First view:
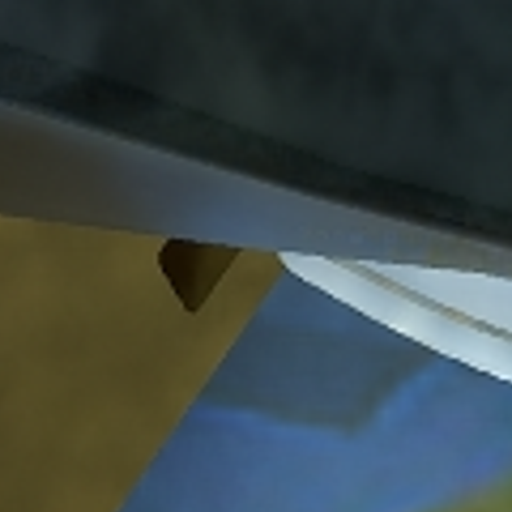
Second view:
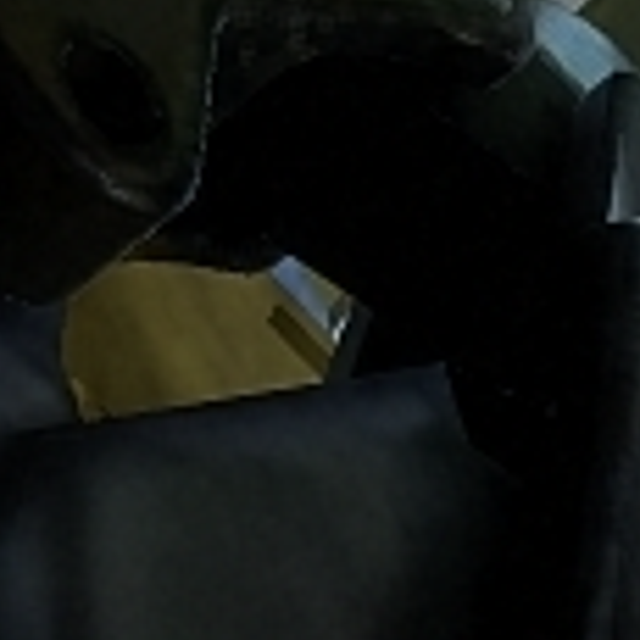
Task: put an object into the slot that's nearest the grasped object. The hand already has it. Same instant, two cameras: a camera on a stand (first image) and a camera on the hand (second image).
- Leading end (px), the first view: (294, 234)
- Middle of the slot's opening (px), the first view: (242, 191)
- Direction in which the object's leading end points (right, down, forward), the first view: [-0.85, -0.13, 0.51]
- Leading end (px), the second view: (335, 332)
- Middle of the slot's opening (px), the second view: (312, 353)
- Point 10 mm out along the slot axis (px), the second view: (385, 295)
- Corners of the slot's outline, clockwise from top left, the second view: (275, 300), (356, 382), (349, 406), (267, 322)
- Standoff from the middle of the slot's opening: 2.2 mm
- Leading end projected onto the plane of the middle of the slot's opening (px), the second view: (319, 345)
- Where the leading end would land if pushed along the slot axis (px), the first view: (253, 228)
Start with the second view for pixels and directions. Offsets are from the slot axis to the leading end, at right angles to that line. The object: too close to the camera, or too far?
Too far
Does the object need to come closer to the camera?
Yes.
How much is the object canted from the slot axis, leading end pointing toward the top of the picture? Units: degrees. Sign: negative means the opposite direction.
0
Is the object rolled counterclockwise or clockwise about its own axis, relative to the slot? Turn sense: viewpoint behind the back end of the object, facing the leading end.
Counterclockwise
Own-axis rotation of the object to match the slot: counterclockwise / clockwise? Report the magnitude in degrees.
Clockwise, 25°
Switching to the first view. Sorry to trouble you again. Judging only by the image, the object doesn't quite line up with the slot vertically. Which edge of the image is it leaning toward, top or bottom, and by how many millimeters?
Bottom, 1.5 mm
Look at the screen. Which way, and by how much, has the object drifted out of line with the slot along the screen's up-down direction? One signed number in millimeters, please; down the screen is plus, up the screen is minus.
+1.5 mm
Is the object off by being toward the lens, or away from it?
Away from the lens, 1.1 mm.
